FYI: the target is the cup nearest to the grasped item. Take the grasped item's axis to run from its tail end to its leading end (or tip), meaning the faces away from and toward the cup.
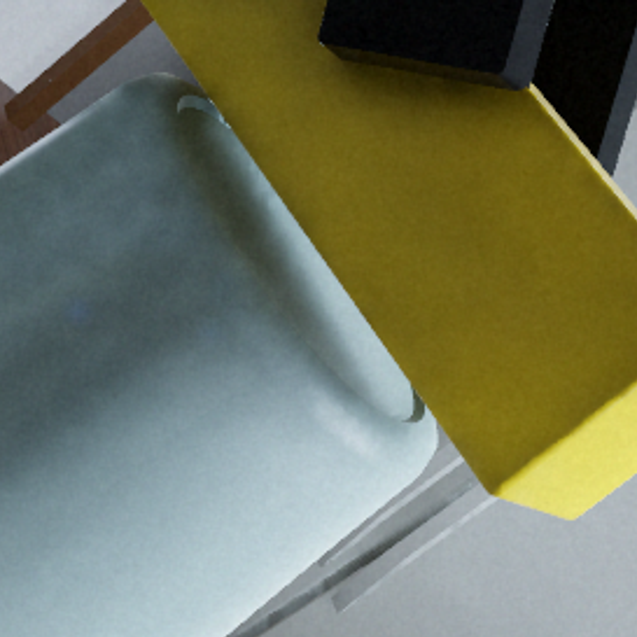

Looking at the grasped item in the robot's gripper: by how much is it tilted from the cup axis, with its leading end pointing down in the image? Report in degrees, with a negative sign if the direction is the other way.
5
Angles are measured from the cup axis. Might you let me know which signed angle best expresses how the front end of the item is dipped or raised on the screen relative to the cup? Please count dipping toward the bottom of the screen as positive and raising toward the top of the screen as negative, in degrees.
+5°
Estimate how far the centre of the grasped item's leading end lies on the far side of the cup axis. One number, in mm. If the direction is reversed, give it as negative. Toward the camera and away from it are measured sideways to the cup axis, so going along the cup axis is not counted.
-7
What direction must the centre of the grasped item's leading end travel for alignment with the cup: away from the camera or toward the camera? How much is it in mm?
7 mm away
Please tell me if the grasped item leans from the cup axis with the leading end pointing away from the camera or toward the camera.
Toward
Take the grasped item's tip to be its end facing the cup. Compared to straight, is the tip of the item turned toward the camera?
Yes
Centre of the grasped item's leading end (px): (330, 229)
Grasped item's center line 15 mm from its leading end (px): (431, 140)
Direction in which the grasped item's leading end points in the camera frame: [-0.72, 0.61, 0.32]
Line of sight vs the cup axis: 77°
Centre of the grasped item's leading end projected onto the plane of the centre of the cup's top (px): (283, 264)
